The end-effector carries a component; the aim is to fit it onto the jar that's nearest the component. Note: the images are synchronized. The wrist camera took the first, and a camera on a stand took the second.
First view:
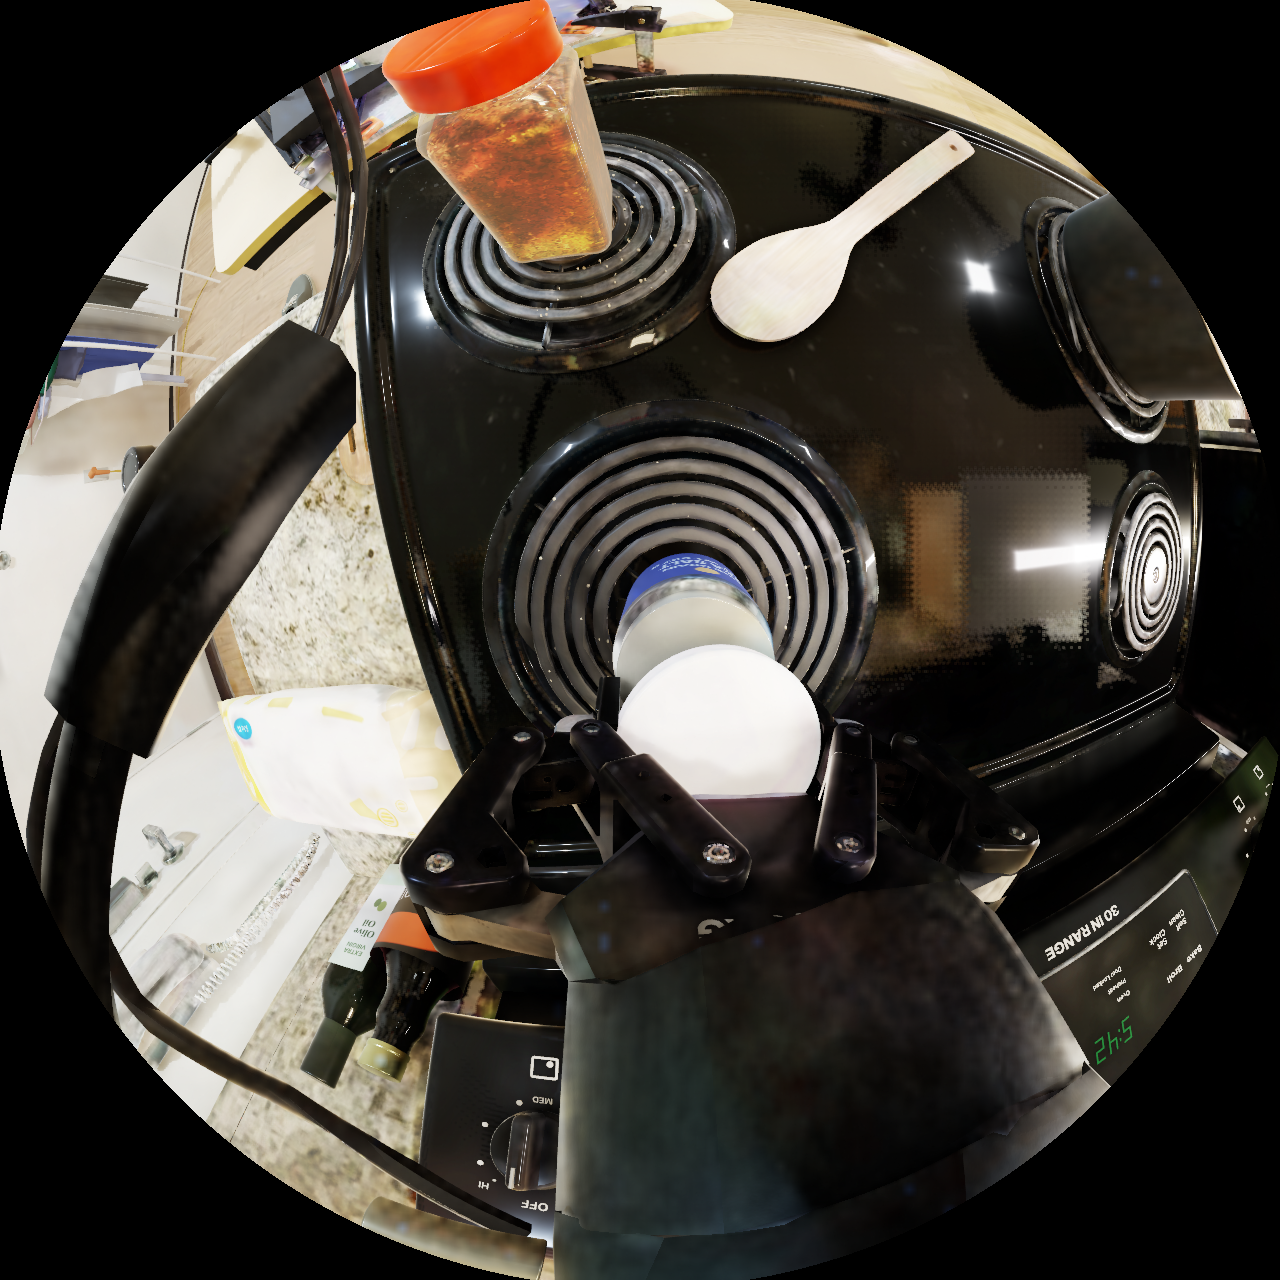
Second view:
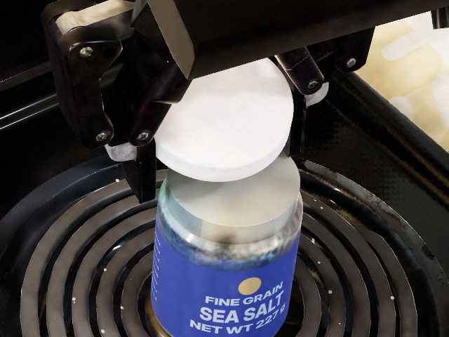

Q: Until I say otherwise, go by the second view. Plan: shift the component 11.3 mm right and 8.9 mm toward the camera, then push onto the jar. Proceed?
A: Not yet. Tilt the component's rear end 3° left and 14° away from the camera, pivoting on its leading end. Then make that move, and push it straight on.
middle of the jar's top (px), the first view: (696, 675)
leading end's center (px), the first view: (715, 745)
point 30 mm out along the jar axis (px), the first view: (704, 714)
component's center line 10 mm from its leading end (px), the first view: (721, 755)
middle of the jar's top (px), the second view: (233, 176)
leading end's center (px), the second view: (214, 116)
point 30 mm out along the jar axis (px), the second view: (239, 126)
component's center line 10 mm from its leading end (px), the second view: (216, 103)
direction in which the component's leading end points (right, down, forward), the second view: [-0.11, 0.52, 0.84]
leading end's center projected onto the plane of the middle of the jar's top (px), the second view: (209, 159)
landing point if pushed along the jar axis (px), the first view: (707, 709)
